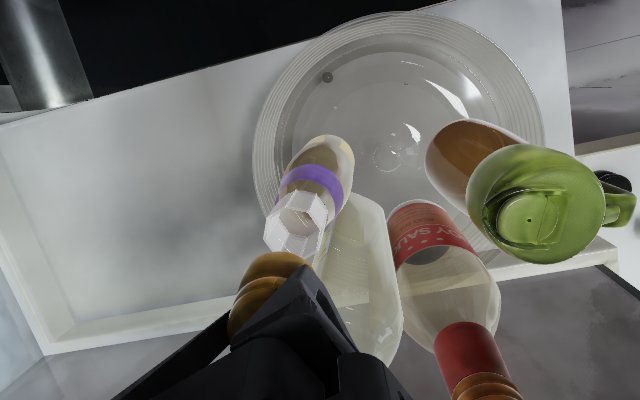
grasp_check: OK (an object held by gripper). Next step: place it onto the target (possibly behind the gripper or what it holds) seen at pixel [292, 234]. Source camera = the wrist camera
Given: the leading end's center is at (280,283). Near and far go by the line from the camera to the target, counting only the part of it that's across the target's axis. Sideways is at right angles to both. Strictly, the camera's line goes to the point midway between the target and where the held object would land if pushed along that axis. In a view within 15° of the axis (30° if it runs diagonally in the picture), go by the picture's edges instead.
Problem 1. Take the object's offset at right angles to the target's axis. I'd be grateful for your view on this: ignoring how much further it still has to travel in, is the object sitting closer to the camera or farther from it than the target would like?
farther
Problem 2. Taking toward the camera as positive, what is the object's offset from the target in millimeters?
-20 mm
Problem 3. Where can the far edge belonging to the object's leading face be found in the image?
(267,311)
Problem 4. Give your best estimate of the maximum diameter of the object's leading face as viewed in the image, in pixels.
76 px
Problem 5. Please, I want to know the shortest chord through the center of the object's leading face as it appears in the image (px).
63 px
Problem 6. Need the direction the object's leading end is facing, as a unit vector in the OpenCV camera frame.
[0.01, -0.37, 0.93]
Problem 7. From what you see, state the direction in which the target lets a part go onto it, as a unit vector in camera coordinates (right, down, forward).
[0.10, -0.27, 0.96]
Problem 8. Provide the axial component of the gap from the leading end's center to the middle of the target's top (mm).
10 mm
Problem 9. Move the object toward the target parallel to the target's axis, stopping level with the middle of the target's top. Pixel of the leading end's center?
(284,273)
